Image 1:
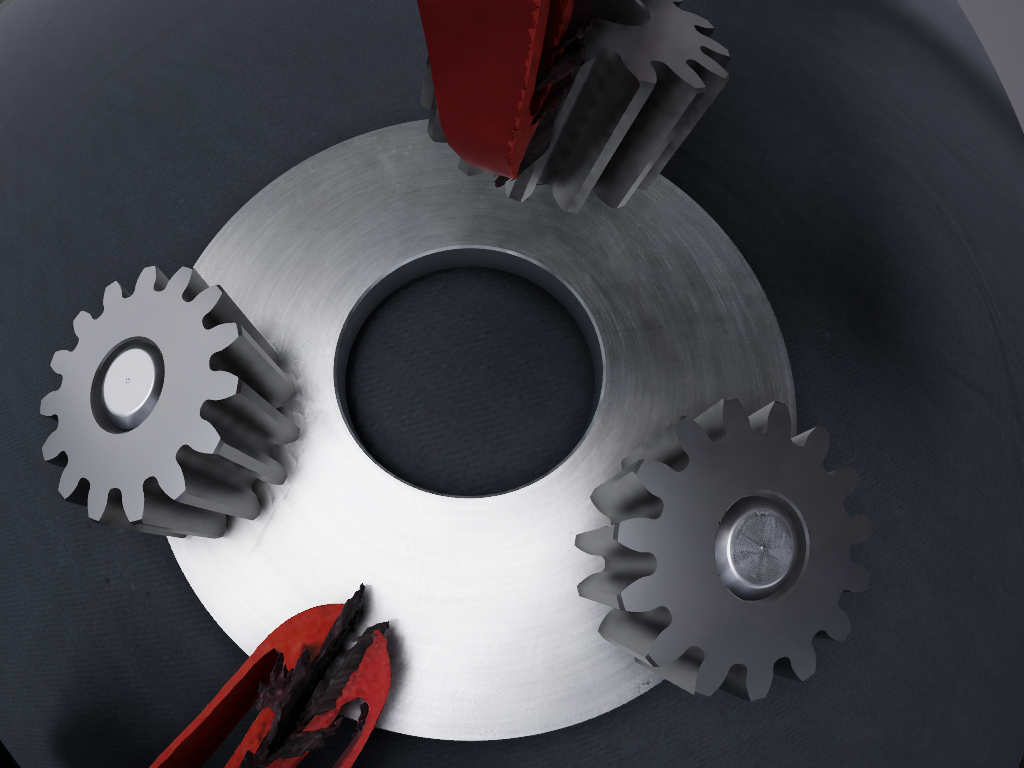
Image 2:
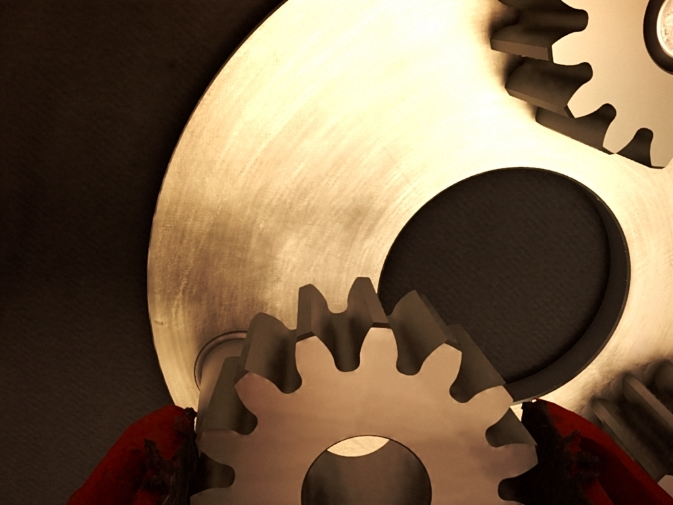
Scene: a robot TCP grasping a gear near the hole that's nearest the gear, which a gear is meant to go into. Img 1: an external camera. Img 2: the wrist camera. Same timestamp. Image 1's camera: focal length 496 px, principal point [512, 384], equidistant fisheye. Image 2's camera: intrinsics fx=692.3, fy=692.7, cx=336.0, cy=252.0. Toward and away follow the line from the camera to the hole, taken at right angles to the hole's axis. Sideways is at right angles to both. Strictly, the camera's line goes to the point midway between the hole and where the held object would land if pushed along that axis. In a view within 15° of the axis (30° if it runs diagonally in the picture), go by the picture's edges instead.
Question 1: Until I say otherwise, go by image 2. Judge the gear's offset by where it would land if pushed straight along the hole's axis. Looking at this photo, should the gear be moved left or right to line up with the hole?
It should be moved right.
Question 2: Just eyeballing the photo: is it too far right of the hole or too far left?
It's too far left.
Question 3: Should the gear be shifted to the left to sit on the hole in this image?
No
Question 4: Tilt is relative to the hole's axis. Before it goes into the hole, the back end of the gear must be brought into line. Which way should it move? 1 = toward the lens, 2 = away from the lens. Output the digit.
2
